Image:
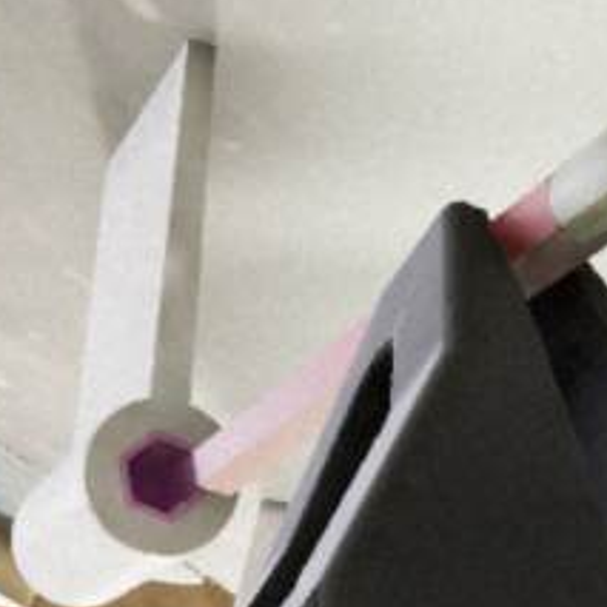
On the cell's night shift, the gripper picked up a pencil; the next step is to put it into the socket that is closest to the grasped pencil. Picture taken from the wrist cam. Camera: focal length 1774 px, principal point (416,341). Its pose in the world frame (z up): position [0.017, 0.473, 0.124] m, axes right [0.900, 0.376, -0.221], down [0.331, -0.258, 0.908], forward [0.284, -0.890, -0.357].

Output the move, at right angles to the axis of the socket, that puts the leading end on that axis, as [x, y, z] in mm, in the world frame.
[-4.6, 0.0, 0.6]
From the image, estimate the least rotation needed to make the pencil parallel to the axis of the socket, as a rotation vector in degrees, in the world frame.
[2, 0, 2]
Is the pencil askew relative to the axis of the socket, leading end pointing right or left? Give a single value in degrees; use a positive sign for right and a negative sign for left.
-2
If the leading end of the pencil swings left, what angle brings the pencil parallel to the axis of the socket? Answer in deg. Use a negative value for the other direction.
-2
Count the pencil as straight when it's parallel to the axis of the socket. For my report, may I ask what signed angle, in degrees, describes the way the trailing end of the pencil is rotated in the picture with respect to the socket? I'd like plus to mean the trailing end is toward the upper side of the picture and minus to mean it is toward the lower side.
+2°
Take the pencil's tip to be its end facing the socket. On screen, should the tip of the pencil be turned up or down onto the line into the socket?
up
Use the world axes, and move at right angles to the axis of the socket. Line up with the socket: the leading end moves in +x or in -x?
-x
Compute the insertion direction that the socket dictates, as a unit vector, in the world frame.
[0.00, -1.00, 0.00]
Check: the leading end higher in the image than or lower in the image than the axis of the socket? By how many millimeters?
Lower, 1 mm
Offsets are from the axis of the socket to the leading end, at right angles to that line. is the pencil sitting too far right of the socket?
yes
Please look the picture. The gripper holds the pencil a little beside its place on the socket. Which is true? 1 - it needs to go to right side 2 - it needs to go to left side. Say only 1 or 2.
2
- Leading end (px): (199,481)
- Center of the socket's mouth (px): (163,476)
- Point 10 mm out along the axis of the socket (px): (183,461)
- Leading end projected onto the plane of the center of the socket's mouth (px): (197,482)
